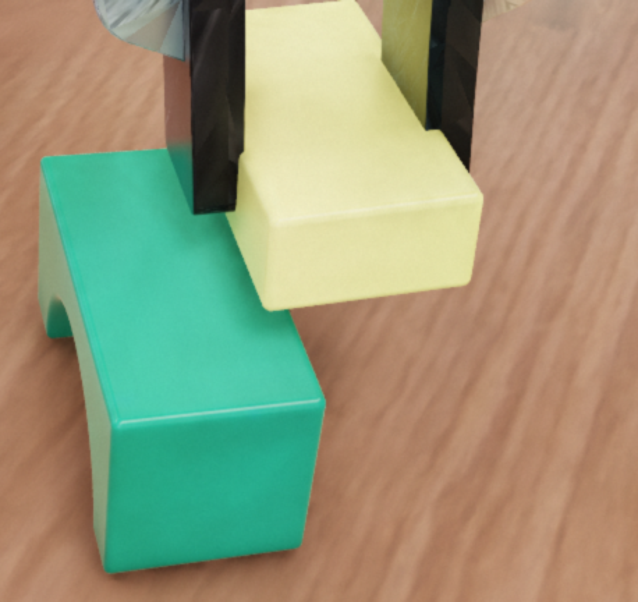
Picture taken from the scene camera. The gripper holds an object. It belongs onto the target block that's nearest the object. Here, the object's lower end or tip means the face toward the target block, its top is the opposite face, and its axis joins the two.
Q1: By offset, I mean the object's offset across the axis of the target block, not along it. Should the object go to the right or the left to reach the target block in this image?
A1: The left
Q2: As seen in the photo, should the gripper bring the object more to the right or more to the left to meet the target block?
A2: It should bring it more to the left.
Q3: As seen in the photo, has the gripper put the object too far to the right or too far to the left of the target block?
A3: It has put it too far to the right.
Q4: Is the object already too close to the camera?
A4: No
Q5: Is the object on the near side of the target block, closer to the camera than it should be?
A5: No
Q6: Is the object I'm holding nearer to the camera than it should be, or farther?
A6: It's farther than it should be.
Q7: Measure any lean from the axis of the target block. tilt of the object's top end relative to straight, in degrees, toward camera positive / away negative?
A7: -4°
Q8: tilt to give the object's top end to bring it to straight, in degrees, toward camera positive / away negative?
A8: +4°
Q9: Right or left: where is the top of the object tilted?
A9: left
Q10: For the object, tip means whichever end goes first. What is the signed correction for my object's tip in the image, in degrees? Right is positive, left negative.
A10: -5°
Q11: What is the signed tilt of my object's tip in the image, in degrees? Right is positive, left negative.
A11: 5°
